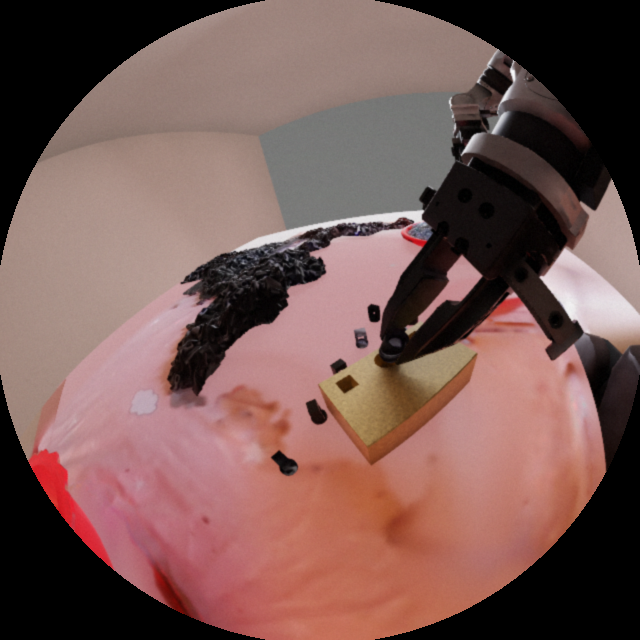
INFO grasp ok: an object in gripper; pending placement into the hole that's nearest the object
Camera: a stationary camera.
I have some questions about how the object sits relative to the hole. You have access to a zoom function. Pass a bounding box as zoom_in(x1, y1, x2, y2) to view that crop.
zoom_in(340, 300, 440, 400)
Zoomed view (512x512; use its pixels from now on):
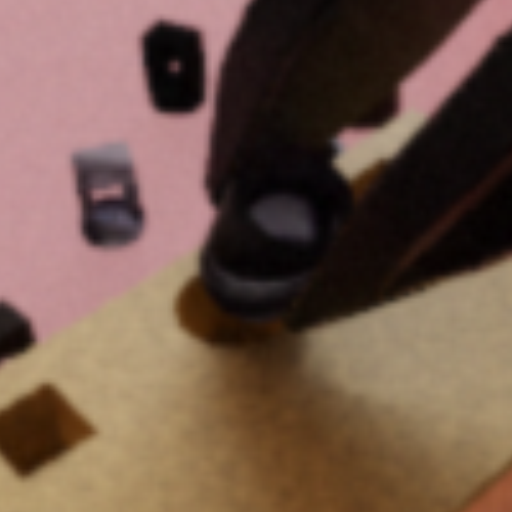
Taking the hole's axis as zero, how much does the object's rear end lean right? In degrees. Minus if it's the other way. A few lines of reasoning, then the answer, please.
Lower end at (248, 280)
20 mm back along its center line: (294, 197)
If it were straight, that would be at (239, 155)
The difference has a component of 50.6 px right
At about 8.71 px/mm, that's 50.6 / 8.71 = 5.8 mm
Its rear end leans asin(5.8 / 20) = 17° that way, so its lower end points left
Answer: 17
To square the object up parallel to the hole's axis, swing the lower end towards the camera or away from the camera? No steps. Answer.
towards
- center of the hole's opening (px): (234, 303)
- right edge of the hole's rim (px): (294, 298)
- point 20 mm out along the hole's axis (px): (224, 181)
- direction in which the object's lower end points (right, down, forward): [0.00, 0.59, 0.81]
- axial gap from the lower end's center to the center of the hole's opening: 2.7 mm
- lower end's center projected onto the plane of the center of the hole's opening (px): (249, 295)
